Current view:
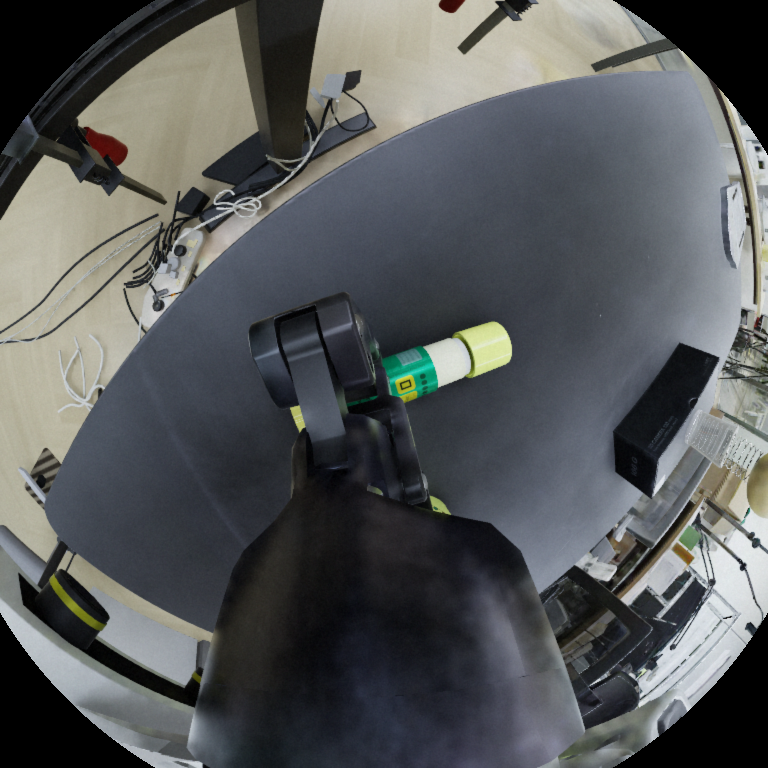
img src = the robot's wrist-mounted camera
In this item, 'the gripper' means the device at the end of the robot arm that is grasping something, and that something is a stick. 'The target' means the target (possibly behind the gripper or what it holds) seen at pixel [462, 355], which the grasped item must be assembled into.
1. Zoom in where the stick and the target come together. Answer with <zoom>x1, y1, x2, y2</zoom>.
<zoom>360, 270, 500, 410</zoom>
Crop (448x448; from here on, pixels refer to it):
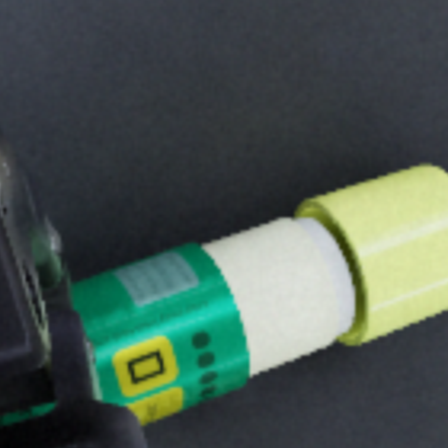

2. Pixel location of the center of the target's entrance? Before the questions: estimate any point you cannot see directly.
[328, 273]

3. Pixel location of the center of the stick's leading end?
[324, 274]

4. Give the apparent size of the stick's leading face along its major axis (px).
122 px

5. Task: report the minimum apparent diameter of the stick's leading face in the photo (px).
50 px

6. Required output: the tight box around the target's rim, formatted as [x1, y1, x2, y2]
[295, 207, 365, 338]

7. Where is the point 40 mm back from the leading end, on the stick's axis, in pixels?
[144, 341]

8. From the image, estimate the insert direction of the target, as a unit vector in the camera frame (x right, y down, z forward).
[0.93, -0.33, 0.15]

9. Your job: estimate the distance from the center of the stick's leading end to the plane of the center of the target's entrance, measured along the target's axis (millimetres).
0.4 mm

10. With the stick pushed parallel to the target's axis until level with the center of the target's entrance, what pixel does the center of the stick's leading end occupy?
[325, 274]
